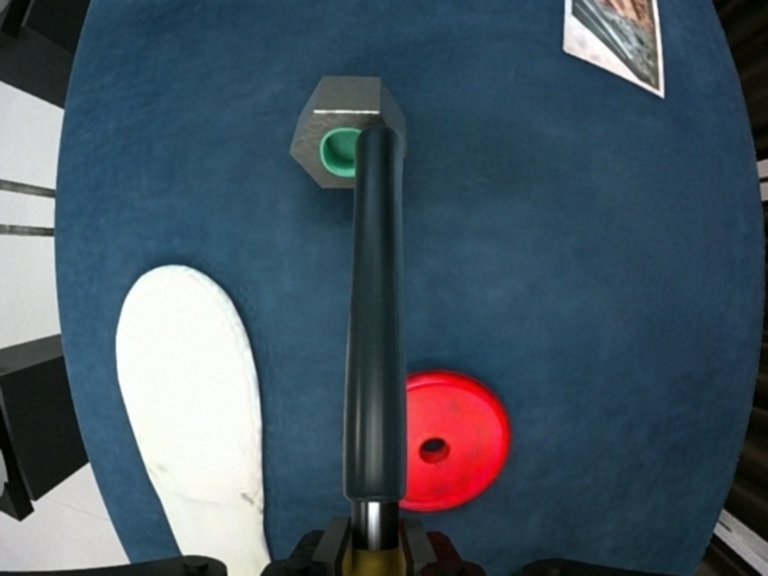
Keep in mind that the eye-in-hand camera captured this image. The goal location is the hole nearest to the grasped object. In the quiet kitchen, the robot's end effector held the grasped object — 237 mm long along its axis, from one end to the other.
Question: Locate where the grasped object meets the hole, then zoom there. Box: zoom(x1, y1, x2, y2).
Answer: zoom(250, 70, 530, 350)
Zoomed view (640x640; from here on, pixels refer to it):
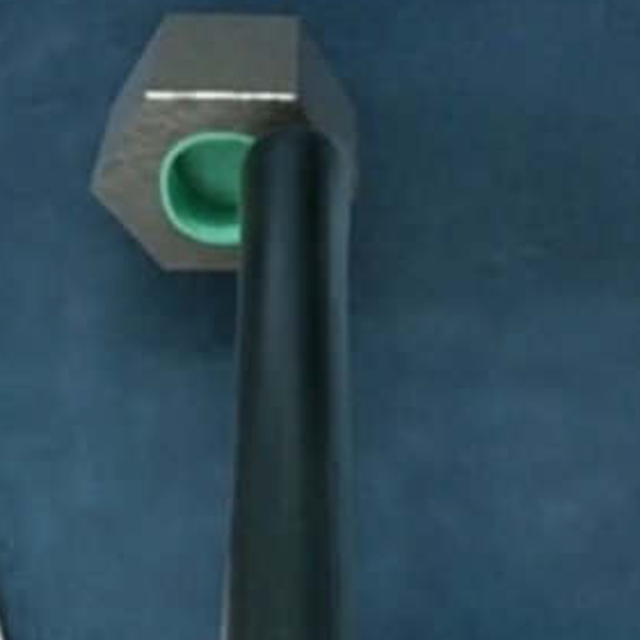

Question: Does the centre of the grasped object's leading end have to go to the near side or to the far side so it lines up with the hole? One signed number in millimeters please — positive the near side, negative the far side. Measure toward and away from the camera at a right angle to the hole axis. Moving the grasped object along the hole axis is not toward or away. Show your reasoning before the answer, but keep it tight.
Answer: Leading end at x=294, y=169, hole at x=223, y=191
Gap along the axis ≈ 4.3 mm
Pushed straight in, it lands at x=295, y=155
Its miss has a component of 40.0 px to the near side
Scale that way ≈ 3.97 px/mm
Offset = 40.0 / 3.97 = 10.1 mm
Answer: -10.1

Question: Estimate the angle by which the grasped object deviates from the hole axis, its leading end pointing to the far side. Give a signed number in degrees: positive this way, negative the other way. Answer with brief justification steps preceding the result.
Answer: If it were straight, the grasped object would be seen about 39° from end-on
It's seen about 41° from end-on
Its back end leans 41 - 39 = 2° to the far side, so its leading end points to the near side
Answer: -2
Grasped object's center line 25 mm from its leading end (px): x=293, y=267
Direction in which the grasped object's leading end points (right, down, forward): [0.00, -0.89, 0.46]
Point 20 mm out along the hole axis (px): x=215, y=262
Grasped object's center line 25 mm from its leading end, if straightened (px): x=292, y=264
